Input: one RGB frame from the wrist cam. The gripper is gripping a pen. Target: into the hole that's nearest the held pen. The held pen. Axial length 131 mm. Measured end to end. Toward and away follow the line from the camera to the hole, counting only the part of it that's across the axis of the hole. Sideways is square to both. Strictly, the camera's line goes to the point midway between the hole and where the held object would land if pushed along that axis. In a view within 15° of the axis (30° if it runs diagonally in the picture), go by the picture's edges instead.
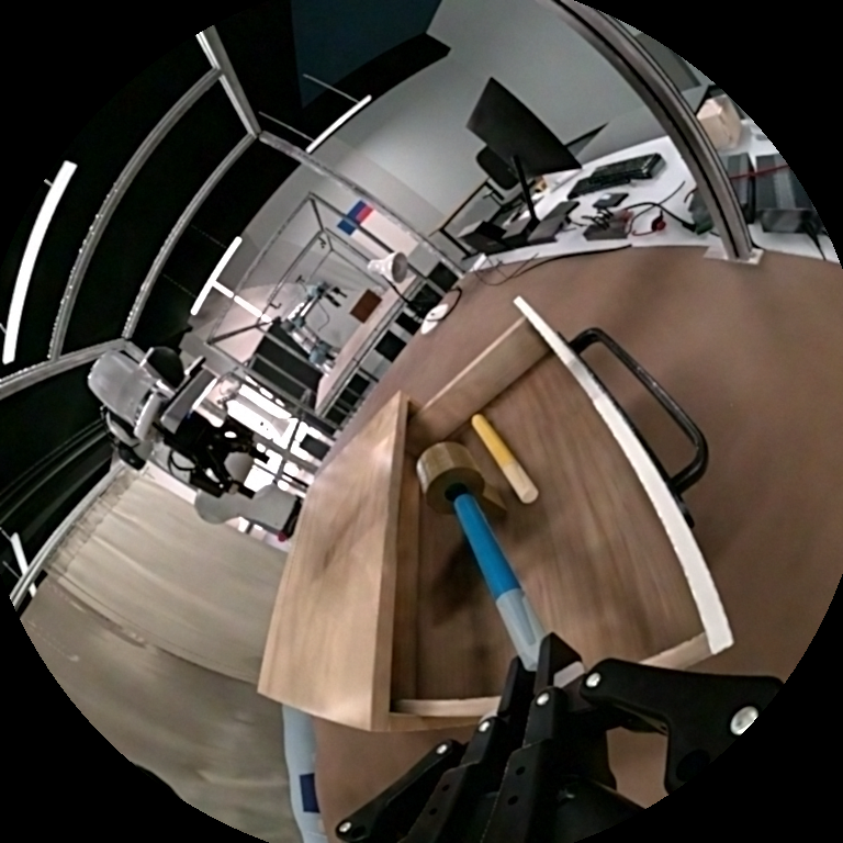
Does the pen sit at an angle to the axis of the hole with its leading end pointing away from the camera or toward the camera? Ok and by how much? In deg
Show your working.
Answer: If it were straight, the pen would be seen about 45° from end-on
It's seen about 38° from end-on
Its back end leans 45 - 38 = 7° toward the camera, so its leading end points away from the camera
Answer: 7° away
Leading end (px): (463, 500)
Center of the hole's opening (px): (455, 492)
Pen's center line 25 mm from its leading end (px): (473, 521)
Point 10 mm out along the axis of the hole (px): (459, 500)
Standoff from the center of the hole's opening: 11.2 mm
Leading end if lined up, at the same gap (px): (460, 501)
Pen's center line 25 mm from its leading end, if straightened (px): (473, 524)
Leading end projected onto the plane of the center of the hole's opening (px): (458, 491)
